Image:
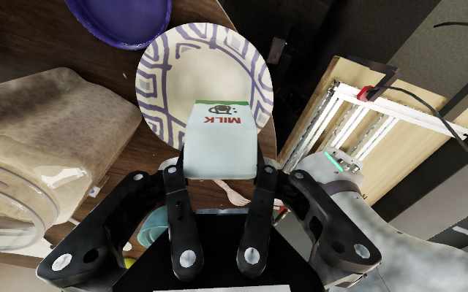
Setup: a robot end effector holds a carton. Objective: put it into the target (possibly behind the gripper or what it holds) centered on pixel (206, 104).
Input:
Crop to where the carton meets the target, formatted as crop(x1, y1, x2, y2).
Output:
crop(80, 0, 300, 220)
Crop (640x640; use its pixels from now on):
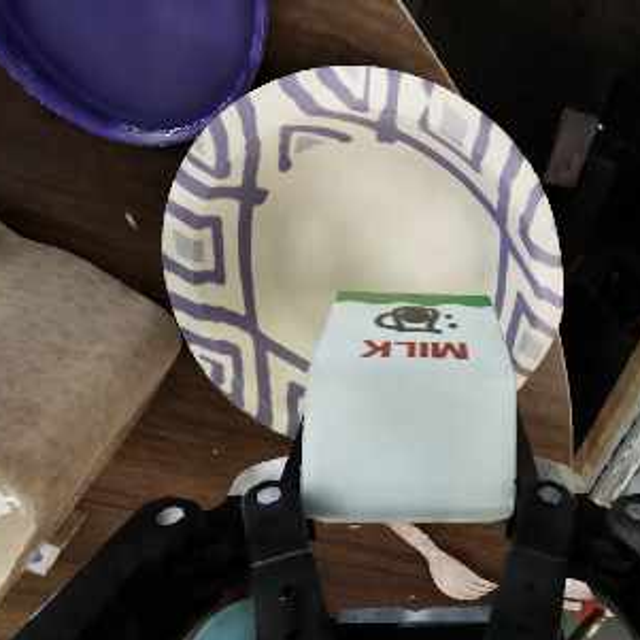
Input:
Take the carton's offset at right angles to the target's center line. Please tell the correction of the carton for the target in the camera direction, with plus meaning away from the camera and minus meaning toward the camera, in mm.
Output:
-7.1 mm
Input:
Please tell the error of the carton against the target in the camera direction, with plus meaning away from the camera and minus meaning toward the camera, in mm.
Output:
+7.1 mm
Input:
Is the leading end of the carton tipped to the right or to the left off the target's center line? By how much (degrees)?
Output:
Right, 0.1°
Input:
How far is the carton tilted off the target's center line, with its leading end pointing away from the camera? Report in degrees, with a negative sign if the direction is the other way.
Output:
-0.5
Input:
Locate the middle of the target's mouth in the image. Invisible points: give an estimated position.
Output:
[369, 305]
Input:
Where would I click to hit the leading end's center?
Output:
[413, 359]
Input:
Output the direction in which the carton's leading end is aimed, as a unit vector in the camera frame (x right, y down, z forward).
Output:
[-0.05, -0.58, 0.81]
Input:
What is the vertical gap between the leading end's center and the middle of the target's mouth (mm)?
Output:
27.2 mm
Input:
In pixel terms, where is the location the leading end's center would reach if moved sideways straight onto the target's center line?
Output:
[364, 335]
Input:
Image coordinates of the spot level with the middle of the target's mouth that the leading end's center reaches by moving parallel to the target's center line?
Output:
[413, 327]
